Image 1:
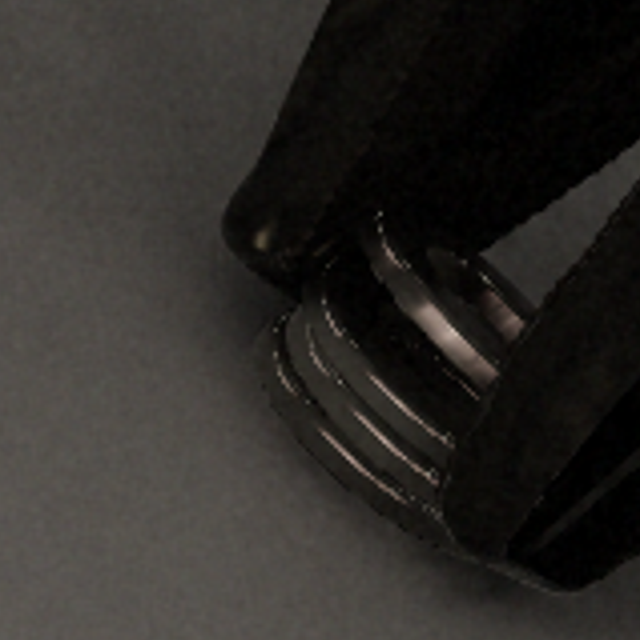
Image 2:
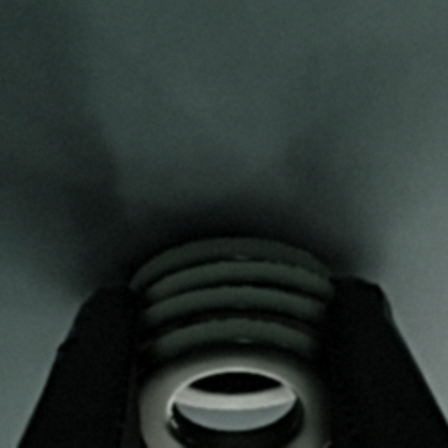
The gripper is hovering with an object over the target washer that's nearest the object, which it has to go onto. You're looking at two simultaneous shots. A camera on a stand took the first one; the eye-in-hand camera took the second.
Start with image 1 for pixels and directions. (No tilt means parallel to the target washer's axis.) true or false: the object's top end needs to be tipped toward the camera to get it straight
true
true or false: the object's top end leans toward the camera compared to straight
false
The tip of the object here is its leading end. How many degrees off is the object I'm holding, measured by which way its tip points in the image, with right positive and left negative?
-5°
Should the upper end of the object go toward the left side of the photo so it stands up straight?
Yes
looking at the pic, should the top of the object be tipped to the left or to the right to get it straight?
left
